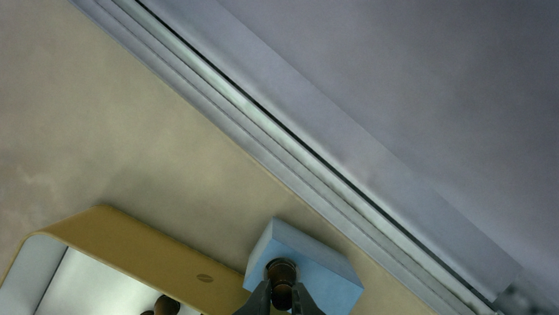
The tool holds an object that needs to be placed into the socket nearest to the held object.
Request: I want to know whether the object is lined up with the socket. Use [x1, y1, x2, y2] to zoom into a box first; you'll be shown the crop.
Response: [230, 215, 330, 315]
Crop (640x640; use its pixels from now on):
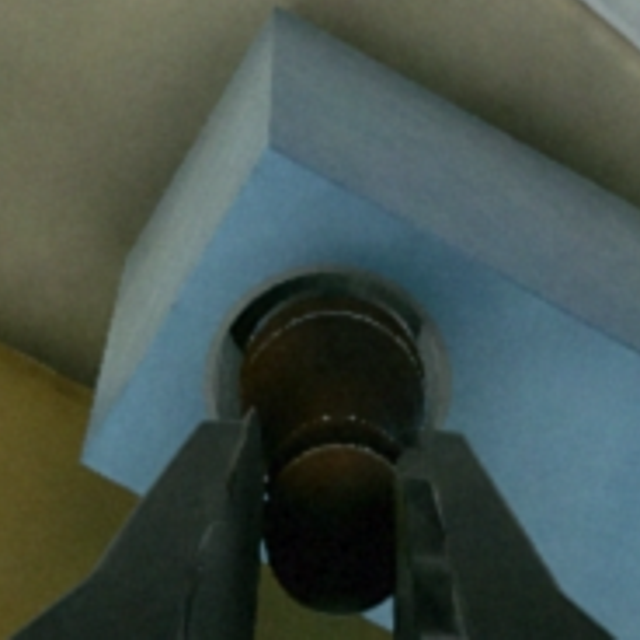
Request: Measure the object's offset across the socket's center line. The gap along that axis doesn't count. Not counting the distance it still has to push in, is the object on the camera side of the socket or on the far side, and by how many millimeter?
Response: On the camera side, 2.4 mm.
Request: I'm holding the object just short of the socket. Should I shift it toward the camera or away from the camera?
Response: I should shift it away from the camera.
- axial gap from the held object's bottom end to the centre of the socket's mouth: 1.7 mm
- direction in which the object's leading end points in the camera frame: [-0.02, -0.09, 1.00]
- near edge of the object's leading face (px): (328, 280)
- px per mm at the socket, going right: 11.2
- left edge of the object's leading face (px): (241, 371)
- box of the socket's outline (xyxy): [213, 273, 441, 492]
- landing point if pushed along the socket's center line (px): (330, 357)
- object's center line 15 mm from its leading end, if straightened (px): (334, 463)
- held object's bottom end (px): (330, 367)
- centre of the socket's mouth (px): (327, 383)
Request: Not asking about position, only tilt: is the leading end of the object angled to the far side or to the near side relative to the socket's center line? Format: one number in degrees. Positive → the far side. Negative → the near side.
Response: 0
